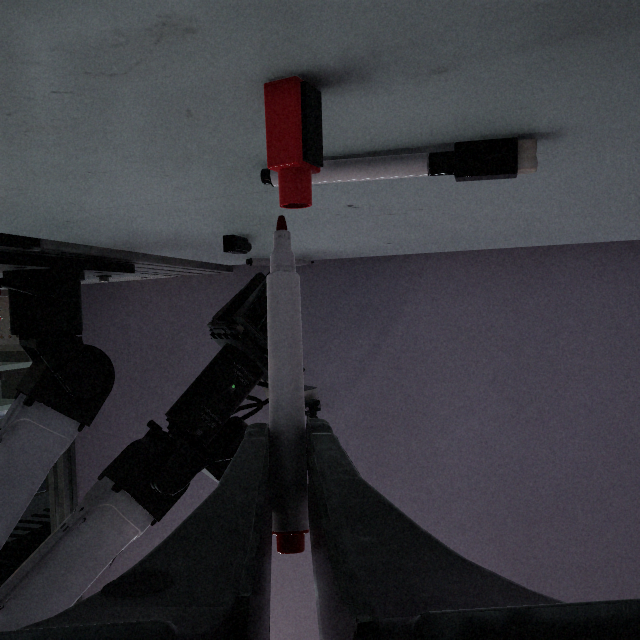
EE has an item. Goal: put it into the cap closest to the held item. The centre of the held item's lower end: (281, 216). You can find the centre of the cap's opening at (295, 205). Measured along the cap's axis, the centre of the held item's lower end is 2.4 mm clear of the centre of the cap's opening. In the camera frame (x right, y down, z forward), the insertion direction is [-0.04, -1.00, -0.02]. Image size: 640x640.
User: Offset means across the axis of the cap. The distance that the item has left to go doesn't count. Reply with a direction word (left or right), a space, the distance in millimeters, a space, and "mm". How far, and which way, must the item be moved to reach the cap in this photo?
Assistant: right 4 mm
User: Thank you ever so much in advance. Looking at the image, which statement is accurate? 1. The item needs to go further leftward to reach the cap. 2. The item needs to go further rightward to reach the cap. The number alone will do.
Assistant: 2
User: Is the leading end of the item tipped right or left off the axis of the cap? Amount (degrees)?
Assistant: 0 degrees
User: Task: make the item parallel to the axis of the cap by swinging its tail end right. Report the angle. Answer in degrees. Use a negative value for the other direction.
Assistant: 0
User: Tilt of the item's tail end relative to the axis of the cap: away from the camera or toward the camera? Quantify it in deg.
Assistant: toward, 17 degrees
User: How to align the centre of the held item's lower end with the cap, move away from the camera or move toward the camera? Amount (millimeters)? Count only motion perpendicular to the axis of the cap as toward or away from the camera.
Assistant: toward, 2 mm
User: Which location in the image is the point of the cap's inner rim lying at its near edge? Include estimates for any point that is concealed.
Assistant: (295, 203)
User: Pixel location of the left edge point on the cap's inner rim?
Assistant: (282, 206)
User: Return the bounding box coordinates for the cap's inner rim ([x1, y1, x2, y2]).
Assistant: [282, 203, 309, 208]
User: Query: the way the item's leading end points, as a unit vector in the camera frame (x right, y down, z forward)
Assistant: [-0.05, -0.96, 0.27]
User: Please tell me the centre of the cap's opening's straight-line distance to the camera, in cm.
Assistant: 16.7 cm
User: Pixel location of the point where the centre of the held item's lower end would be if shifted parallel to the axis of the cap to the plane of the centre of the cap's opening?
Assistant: (281, 207)
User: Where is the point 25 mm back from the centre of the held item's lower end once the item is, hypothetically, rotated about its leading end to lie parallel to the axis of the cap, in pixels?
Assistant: (284, 304)
